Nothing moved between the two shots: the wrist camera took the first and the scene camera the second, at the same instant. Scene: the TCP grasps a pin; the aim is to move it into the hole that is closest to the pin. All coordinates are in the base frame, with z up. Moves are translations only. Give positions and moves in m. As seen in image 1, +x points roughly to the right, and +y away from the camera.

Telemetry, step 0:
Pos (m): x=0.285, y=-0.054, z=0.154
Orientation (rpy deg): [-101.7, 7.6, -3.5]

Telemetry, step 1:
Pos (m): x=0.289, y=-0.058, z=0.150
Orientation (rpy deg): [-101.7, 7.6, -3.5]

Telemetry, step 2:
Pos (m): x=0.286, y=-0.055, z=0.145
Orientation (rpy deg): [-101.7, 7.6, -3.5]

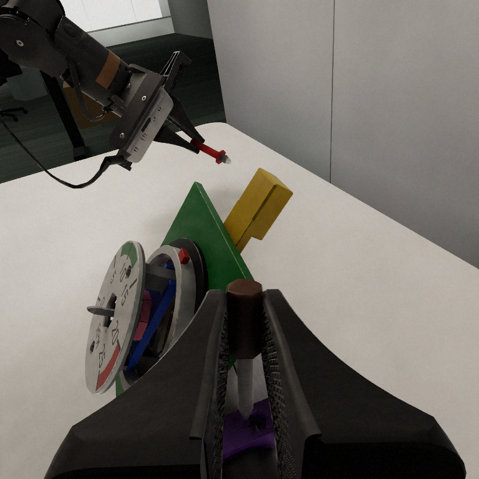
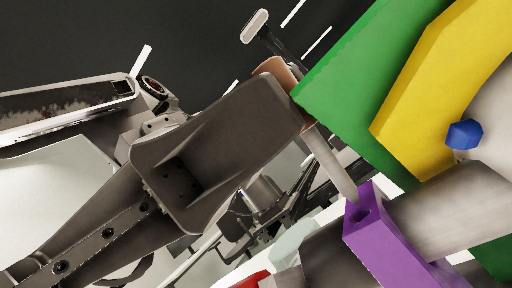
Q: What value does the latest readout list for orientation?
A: [-101.7, 7.6, -3.5]
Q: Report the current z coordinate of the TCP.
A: 0.145
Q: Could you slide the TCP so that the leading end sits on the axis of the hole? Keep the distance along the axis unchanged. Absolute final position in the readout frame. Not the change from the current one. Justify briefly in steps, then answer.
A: Now at x=0.286, y=-0.055, z=0.145
Move by x=0.003, y=-0.001, z=0.000
x: 0.286 + 0.003 = 0.289
y: -0.055 - 0.001 = -0.056
z: 0.145 + 0.000 = 0.145
Answer: x=0.289, y=-0.056, z=0.145
